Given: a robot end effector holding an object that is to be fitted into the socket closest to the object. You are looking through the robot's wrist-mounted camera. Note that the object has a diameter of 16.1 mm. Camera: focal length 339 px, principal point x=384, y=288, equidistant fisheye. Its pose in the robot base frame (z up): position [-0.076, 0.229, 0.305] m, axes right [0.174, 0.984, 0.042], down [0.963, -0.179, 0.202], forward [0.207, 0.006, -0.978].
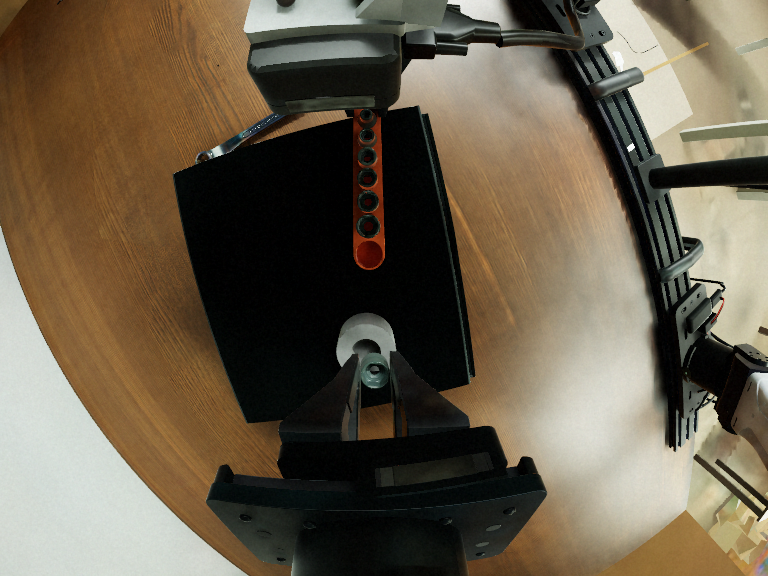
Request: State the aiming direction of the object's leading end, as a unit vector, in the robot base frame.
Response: [0.15, -0.04, -0.99]

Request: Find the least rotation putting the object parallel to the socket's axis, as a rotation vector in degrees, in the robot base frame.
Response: [2, 9, 0]

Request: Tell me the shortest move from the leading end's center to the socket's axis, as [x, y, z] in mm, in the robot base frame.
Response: [-3.1, -4.2, 0.0]

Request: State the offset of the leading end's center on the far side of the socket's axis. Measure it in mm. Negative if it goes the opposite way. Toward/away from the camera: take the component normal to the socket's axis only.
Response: 2.3

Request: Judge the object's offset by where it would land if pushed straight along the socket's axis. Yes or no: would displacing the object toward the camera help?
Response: Yes

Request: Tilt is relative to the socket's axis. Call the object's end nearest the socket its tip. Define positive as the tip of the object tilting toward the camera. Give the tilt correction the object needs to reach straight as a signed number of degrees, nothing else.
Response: 9

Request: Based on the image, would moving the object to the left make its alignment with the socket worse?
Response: No

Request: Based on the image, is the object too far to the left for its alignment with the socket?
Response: No

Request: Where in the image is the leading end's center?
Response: x=374, y=365

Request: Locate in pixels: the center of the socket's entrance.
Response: x=366, y=352

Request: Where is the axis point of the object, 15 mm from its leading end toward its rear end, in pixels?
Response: x=374, y=373

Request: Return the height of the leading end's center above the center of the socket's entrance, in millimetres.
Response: 14.4 mm

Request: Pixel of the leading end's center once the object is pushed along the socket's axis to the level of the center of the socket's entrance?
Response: x=373, y=356

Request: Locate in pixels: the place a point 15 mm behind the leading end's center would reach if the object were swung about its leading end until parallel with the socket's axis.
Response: x=374, y=377
